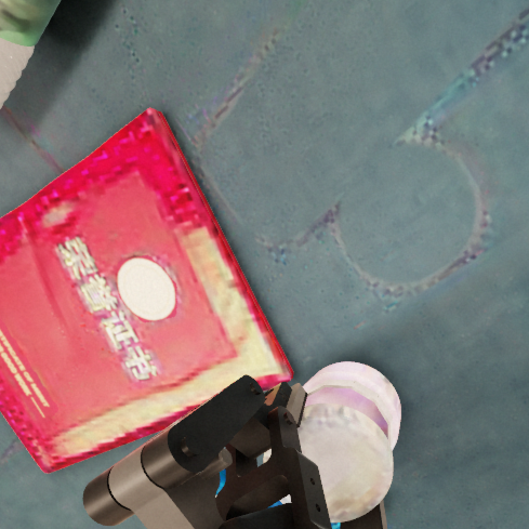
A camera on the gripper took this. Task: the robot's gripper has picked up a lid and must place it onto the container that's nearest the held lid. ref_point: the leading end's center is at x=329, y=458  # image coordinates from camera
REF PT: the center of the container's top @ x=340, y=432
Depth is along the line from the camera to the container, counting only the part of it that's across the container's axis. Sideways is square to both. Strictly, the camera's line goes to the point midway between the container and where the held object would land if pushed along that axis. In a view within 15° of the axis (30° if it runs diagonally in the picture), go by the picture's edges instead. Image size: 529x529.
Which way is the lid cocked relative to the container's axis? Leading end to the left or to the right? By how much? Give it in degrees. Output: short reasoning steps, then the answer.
Leading end at x=329, y=458
10 mm back along its center line: x=326, y=472
If it were straight, that would be at x=323, y=471
The difference has a component of 3.3 px to the right
At about 2.2 px/mm, that's 3.3 / 2.2 = 1.5 mm
Its tail end leans asin(1.5 / 10) = 9° that way, so its leading end points to the left
So: left, 9 deg

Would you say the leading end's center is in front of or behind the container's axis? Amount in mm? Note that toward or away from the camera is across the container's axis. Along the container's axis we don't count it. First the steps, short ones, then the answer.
Leading end at x=329, y=458, container at x=340, y=432
Gap along the axis ≈ 17.8 mm
Pushed straight on, it lands at x=339, y=439
Its miss has a component of 6.8 px away from the viewer
Scale that way ≈ 1.65 px/mm
Offset = 6.8 / 1.65 = 4.1 mm
So: behind, 4.1 mm
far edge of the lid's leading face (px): x=306, y=503
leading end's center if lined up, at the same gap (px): x=330, y=451
